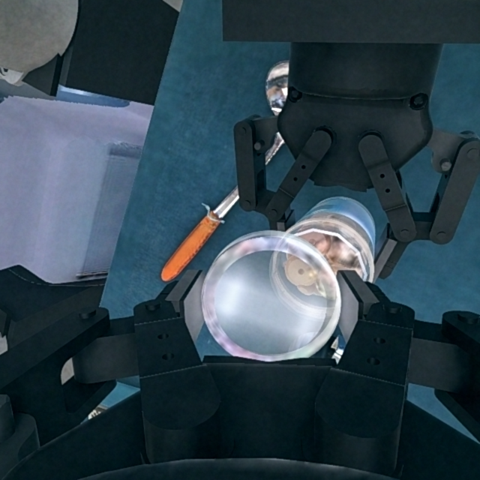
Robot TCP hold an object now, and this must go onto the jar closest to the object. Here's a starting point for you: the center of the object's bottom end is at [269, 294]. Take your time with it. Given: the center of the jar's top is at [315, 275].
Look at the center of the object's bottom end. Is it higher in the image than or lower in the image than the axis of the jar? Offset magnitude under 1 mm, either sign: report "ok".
higher
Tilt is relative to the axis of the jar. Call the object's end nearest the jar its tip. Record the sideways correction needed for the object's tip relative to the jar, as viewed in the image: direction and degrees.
Right, 15°
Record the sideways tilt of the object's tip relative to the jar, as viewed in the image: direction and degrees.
Left, 15°
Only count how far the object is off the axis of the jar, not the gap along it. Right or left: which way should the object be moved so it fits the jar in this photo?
right
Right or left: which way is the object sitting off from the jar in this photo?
left
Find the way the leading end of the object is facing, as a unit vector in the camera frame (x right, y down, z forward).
[0.10, -0.20, 0.97]
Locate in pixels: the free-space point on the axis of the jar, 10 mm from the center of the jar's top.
[312, 281]
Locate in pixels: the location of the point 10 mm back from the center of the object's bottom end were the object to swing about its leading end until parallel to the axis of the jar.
[263, 303]
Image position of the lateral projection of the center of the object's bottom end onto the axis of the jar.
[299, 306]
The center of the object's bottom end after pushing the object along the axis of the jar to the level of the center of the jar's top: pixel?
[291, 266]
